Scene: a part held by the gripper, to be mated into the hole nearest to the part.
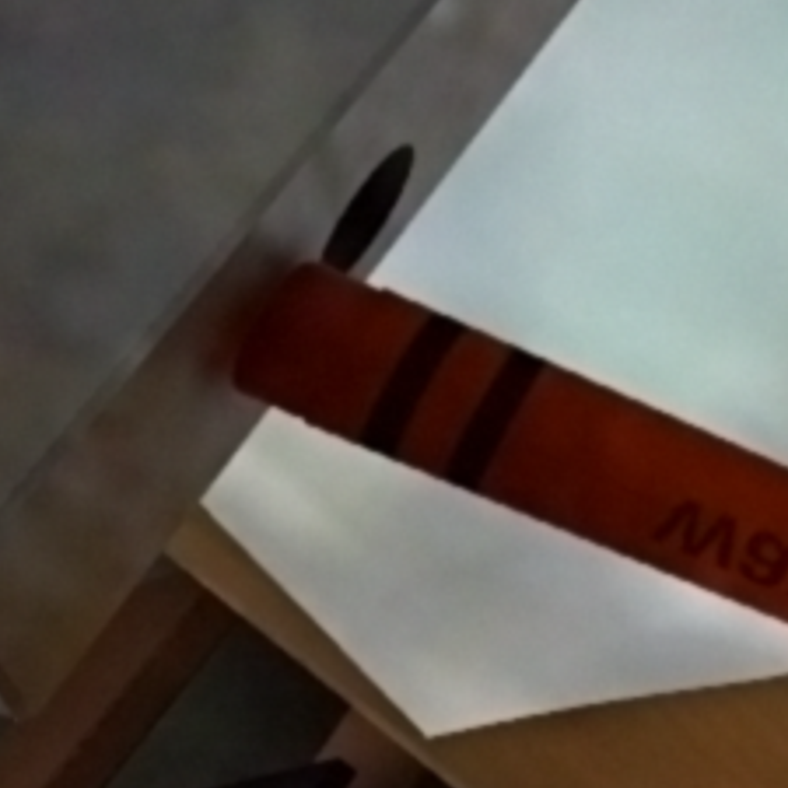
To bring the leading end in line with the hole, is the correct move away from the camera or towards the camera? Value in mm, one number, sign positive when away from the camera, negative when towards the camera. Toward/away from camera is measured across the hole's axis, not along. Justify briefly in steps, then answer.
Leading end at [269, 322], hole at [365, 217]
Gap along the axis ≈ 0.4 mm
Pushed straight in, it lands at [261, 318]
Its miss has a component of 33.0 px towards the camera
Scale that way ≈ 4.67 px/mm
Offset = 33.0 / 4.67 = 7.1 mm
Answer: 7.1
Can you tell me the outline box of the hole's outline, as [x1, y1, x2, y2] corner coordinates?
[315, 144, 413, 290]
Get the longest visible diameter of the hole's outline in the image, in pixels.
171
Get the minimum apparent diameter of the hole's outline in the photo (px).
41
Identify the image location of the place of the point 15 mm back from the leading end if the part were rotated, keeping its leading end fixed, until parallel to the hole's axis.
[541, 451]
